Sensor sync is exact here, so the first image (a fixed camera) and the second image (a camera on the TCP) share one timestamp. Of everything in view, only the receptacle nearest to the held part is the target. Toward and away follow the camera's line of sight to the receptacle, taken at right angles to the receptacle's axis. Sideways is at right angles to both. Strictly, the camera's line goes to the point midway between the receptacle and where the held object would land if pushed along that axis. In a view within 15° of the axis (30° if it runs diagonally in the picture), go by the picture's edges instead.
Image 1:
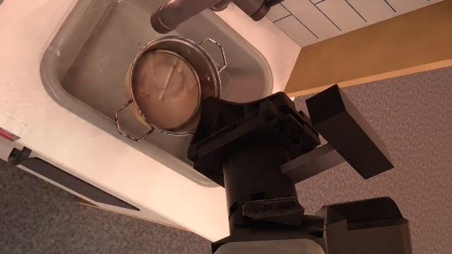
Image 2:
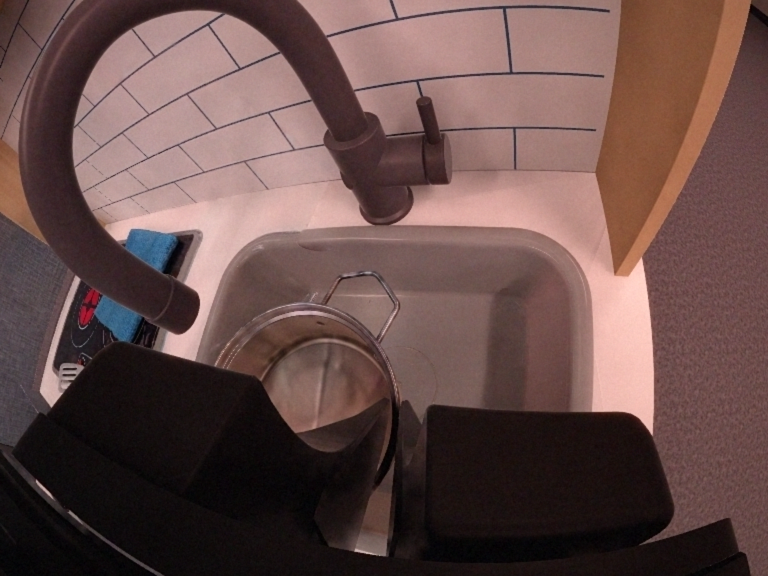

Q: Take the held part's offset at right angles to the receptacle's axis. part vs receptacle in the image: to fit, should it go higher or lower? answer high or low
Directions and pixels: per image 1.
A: high

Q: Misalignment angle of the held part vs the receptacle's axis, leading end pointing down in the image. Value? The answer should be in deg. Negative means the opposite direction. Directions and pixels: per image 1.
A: 0
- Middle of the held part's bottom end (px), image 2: (319, 419)
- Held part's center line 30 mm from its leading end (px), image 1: (177, 85)
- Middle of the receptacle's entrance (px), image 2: (349, 371)
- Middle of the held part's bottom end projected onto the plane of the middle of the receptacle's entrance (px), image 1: (161, 91)
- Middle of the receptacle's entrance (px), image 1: (177, 73)
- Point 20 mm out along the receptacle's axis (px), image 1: (186, 70)
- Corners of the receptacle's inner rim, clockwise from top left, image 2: (241, 242), (569, 238), (548, 563), (180, 457)
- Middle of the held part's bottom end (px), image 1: (164, 90)
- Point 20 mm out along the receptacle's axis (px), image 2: (332, 362)
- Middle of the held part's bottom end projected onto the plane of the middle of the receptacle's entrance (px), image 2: (327, 420)

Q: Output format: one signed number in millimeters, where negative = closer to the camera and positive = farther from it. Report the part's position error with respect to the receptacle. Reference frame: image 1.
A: -26.0

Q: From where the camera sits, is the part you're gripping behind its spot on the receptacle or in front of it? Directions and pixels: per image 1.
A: In front
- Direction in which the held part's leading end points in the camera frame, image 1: [-0.55, 0.08, 0.83]
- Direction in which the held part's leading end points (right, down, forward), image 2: [0.30, 0.42, 0.85]

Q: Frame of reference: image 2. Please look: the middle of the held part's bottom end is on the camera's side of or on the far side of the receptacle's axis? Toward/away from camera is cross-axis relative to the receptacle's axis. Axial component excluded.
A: Far side

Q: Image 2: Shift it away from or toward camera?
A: Toward
